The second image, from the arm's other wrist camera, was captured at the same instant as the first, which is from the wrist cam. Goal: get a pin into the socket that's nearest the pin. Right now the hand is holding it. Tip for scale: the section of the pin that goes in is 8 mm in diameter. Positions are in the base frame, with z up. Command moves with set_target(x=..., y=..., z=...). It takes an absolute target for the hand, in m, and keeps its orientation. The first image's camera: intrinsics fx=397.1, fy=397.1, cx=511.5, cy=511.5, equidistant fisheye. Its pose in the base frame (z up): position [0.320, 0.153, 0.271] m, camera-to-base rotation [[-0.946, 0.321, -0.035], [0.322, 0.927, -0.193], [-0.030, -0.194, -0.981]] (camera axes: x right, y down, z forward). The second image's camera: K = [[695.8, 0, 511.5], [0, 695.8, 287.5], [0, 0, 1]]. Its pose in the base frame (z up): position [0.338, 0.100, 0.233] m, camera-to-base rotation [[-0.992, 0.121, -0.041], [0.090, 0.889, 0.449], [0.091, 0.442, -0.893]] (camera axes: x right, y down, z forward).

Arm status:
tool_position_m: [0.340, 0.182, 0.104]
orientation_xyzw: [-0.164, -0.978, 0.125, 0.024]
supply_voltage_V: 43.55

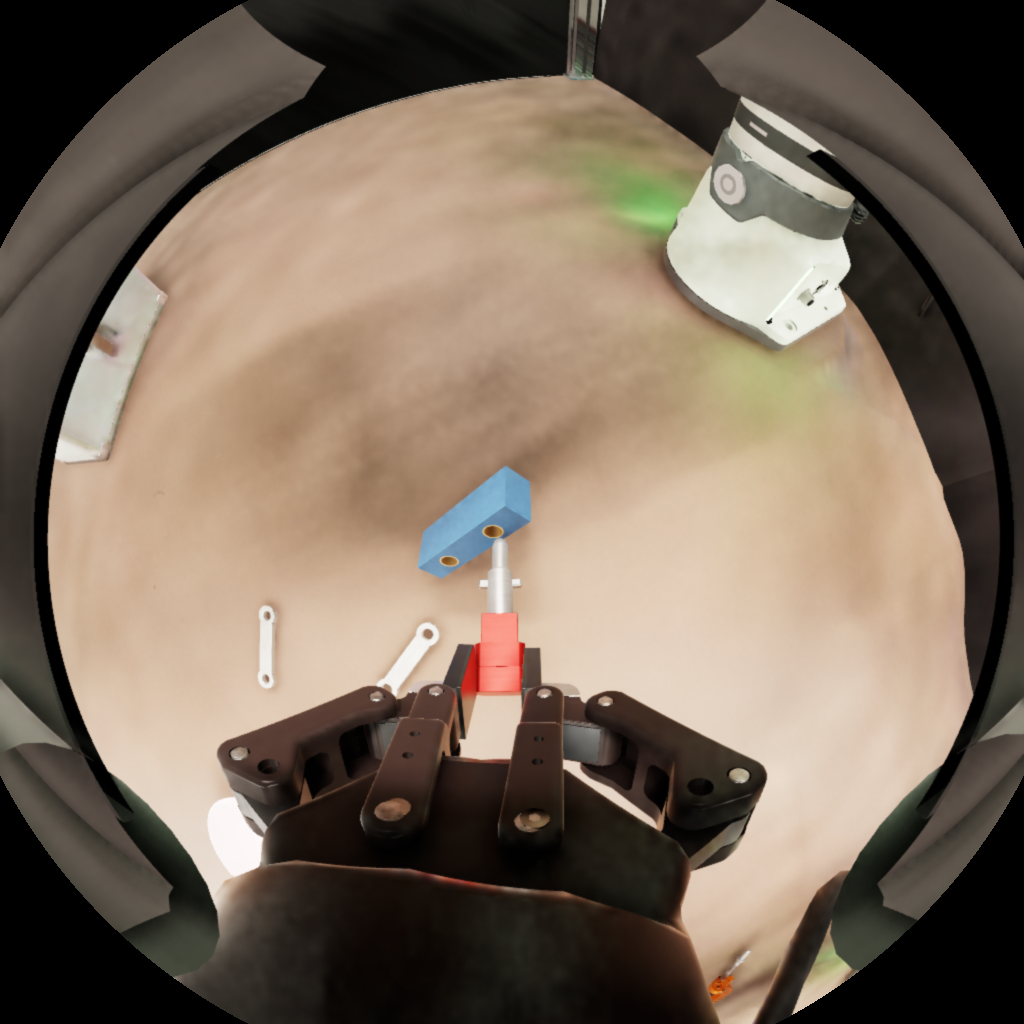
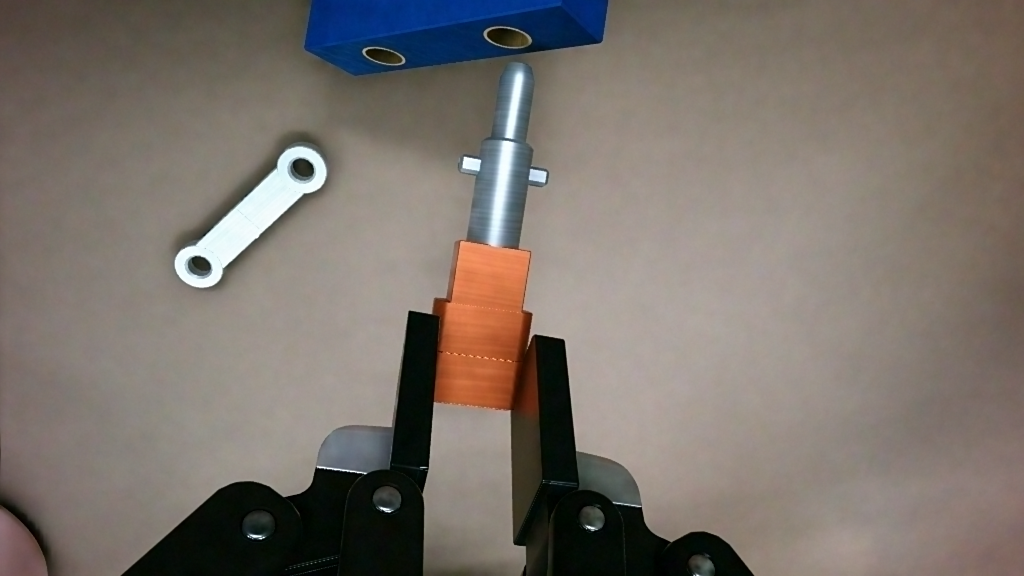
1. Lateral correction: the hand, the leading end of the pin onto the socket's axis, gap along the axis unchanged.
set_target(x=0.343, y=0.181, z=0.105)
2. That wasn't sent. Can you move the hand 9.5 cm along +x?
set_target(x=0.435, y=0.182, z=0.104)
